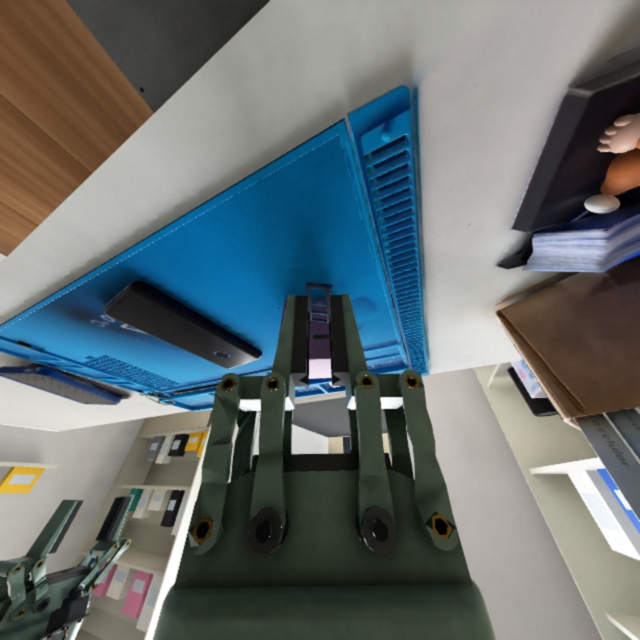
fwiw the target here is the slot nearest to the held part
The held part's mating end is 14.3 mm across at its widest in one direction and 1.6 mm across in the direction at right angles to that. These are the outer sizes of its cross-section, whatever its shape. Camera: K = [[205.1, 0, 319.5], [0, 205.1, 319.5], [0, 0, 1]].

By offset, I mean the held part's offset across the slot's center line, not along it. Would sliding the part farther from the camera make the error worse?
No

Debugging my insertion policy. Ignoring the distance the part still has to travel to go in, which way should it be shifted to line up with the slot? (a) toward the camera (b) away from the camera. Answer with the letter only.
b

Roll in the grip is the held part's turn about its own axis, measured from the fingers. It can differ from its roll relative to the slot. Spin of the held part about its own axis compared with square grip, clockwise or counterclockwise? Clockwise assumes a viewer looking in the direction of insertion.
clockwise

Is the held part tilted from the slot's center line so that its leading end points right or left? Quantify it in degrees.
left, 3 degrees

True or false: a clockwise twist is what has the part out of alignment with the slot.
True

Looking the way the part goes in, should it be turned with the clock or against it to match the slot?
Against it

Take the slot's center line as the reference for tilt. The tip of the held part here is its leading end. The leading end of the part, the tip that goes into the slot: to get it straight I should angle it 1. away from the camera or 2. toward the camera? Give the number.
2

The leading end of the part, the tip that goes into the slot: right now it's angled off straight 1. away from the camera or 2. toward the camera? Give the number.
1

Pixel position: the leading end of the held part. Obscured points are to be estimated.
[319, 320]

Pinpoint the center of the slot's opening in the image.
[322, 336]

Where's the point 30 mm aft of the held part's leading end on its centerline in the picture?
[317, 293]

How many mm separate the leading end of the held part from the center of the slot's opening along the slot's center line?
31 mm

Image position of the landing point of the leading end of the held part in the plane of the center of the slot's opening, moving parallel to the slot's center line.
[323, 343]

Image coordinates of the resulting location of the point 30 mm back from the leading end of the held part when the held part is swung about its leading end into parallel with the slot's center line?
[314, 290]
